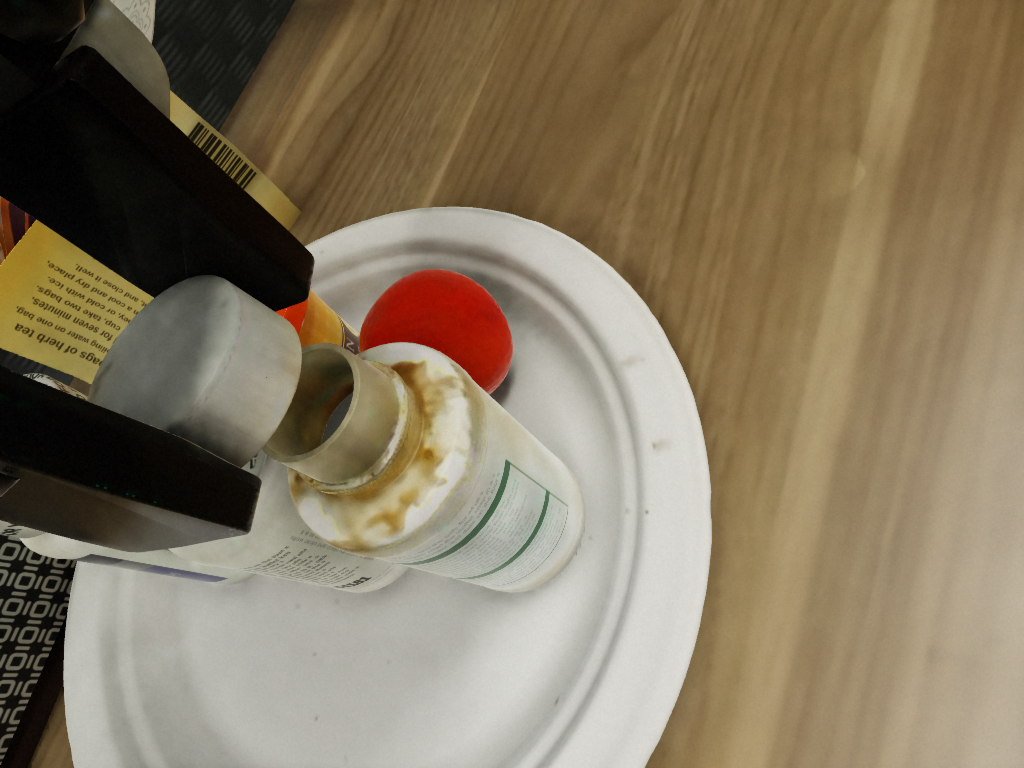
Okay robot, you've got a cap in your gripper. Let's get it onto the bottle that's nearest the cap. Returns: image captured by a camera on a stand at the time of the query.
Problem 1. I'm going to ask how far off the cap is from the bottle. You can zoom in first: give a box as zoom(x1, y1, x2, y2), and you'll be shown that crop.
zoom(60, 260, 470, 670)
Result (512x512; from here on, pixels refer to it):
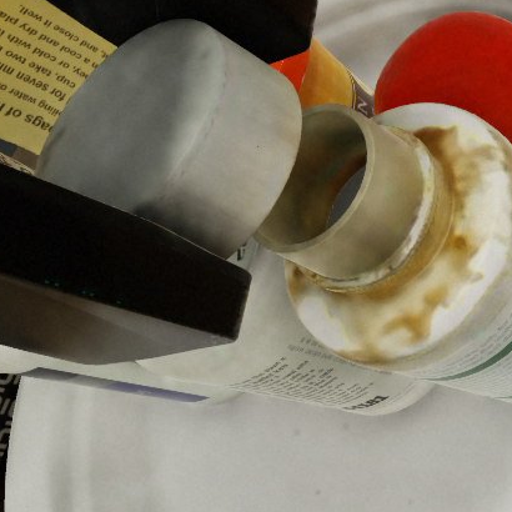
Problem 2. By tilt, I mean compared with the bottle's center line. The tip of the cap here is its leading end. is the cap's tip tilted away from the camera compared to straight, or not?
no
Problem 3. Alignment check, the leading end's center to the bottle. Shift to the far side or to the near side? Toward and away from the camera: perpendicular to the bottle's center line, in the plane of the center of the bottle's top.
far side
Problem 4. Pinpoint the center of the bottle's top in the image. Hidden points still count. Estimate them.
(305, 174)
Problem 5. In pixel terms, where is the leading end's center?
(210, 172)
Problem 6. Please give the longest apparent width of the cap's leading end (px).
251 px
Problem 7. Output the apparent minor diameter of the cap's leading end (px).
136 px
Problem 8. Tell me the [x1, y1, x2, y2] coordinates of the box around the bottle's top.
[240, 102, 373, 253]
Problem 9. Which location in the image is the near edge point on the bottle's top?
(359, 201)
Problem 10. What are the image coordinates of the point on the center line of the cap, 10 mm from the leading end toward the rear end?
(131, 130)
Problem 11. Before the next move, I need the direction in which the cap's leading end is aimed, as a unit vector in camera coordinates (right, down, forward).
[0.44, 0.45, 0.78]
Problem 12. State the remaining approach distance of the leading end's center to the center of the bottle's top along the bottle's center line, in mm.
14.9 mm
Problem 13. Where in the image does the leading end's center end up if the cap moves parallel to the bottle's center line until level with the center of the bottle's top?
(299, 216)
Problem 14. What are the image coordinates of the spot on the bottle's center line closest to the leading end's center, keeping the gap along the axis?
(219, 126)
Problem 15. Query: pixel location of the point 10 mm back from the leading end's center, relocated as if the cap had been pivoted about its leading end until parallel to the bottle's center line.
(133, 134)
